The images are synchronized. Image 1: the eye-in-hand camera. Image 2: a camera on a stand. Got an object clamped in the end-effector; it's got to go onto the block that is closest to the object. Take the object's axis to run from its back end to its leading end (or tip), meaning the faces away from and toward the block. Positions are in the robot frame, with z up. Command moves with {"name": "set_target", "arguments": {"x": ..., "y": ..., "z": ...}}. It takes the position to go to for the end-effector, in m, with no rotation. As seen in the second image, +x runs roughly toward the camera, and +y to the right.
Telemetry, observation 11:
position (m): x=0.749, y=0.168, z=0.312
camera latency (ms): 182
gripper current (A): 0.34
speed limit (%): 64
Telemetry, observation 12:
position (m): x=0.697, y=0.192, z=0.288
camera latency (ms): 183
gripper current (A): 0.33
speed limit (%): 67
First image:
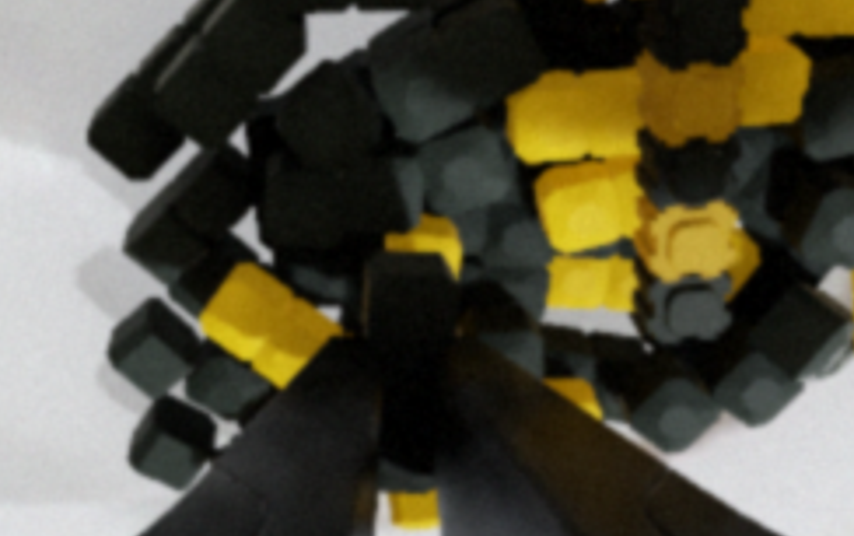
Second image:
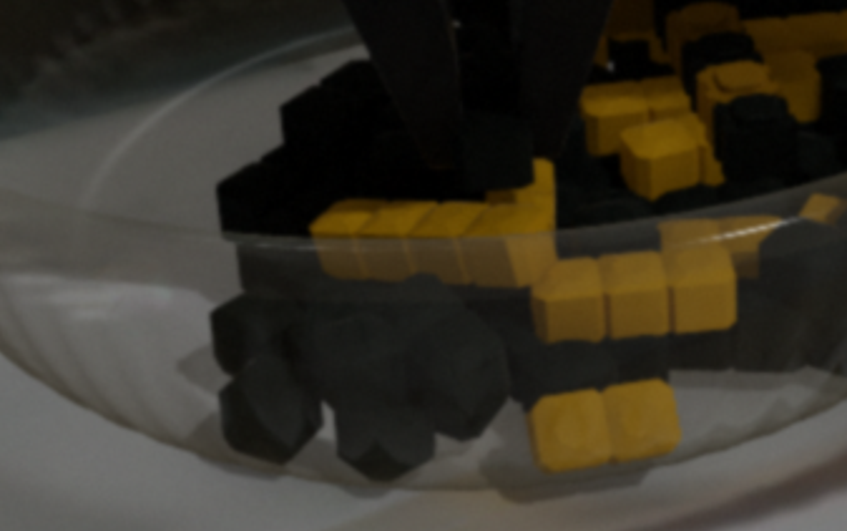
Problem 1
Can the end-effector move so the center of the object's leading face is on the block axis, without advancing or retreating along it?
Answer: {"name": "set_target", "arguments": {"x": 0.694, "y": 0.194, "z": 0.288}}
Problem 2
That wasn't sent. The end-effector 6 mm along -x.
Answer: {"name": "set_target", "arguments": {"x": 0.691, "y": 0.192, "z": 0.288}}
